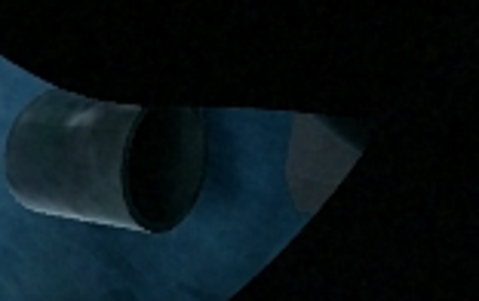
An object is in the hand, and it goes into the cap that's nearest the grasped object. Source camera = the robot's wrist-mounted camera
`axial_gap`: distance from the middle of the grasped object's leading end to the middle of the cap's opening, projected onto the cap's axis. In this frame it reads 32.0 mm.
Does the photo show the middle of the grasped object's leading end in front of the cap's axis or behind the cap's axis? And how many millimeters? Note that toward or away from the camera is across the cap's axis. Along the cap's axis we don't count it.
0.2 mm behind

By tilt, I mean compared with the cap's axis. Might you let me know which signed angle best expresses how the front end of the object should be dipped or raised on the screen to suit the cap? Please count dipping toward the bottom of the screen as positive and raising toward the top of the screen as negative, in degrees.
+7°

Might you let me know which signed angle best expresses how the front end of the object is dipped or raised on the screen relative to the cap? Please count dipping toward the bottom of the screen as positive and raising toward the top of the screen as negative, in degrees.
-7°
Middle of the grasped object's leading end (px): (315, 146)
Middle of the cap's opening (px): (169, 159)
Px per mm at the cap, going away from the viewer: 3.1
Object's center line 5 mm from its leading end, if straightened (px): (342, 148)
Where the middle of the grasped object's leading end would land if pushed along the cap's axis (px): (172, 135)
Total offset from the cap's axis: 4.7 mm
